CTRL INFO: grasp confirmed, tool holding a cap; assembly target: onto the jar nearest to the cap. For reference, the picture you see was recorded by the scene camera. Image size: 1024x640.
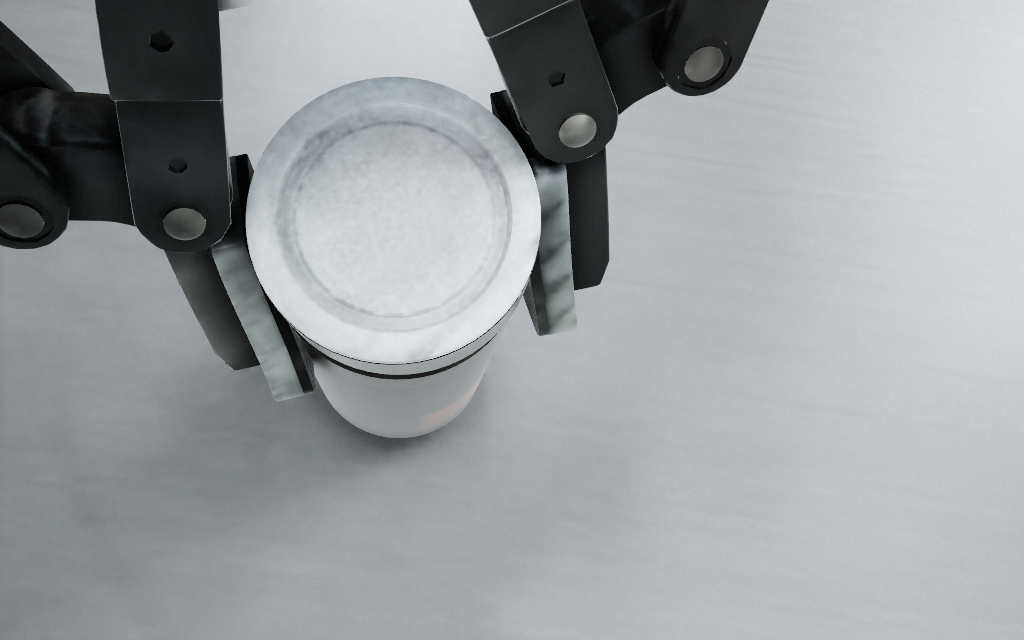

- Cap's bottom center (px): (399, 239)
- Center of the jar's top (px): (397, 252)
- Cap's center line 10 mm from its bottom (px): (395, 221)
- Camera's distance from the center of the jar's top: 16.2 cm
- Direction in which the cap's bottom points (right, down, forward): [-0.06, 0.17, 0.98]
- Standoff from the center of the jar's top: 8.2 mm
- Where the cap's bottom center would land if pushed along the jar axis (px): (399, 254)
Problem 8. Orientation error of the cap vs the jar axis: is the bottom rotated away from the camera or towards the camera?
Away
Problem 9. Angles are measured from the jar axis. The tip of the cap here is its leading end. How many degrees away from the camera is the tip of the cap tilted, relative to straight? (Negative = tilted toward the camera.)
3°
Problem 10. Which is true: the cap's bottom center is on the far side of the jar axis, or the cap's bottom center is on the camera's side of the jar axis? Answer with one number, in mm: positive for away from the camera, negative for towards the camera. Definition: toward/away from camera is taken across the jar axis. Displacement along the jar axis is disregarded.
-0.4
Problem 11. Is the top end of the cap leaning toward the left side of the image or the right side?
Left side
